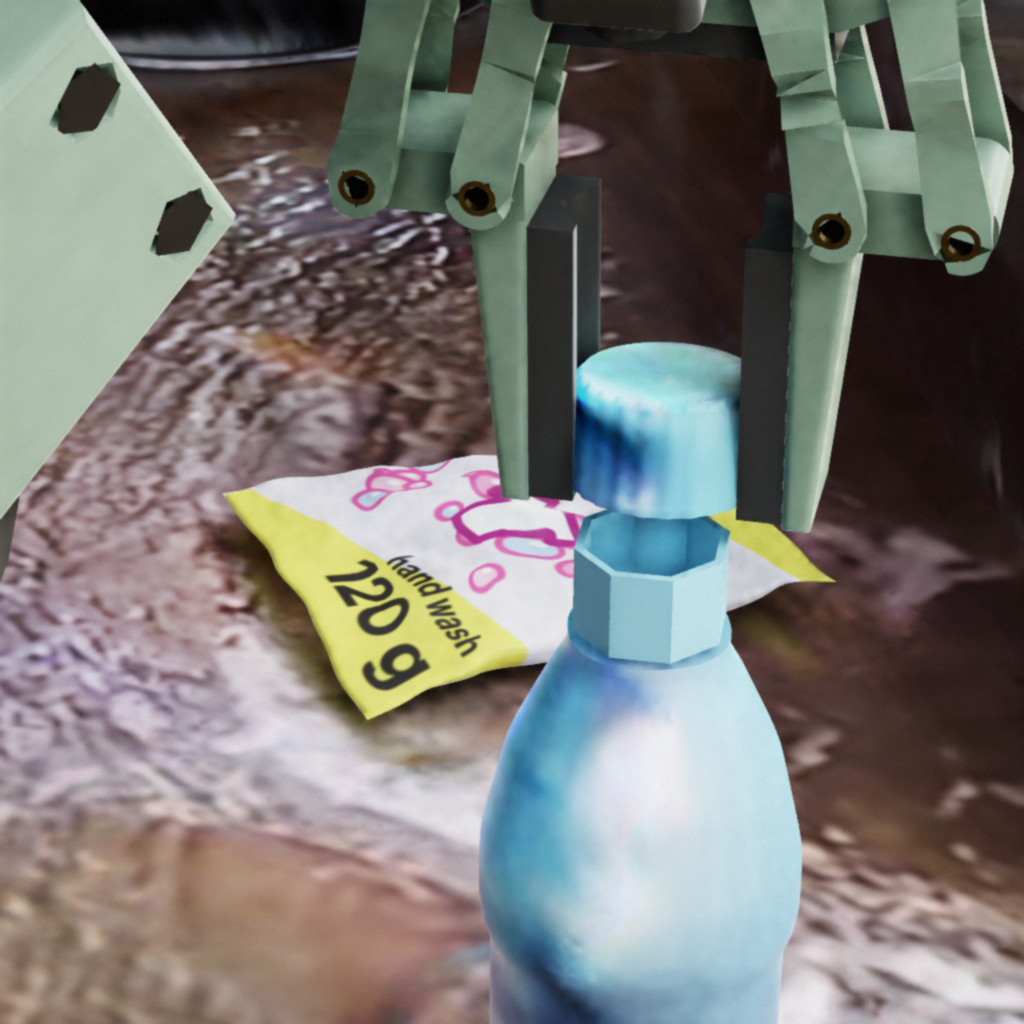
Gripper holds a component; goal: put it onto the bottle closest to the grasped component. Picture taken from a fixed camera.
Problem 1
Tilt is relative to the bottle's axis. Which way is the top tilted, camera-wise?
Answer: Away from the camera.
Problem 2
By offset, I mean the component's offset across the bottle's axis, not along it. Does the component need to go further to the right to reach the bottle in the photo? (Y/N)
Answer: N
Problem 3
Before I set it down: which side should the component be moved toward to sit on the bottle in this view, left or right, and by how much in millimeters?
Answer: Left, 1 millimeter
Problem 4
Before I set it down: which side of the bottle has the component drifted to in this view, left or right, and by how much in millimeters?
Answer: Right, 1 millimeter
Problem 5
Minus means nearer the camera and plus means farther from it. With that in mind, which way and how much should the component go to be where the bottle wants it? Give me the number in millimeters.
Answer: -8 mm
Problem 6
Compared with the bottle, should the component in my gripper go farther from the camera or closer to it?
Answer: It should go closer to the camera.
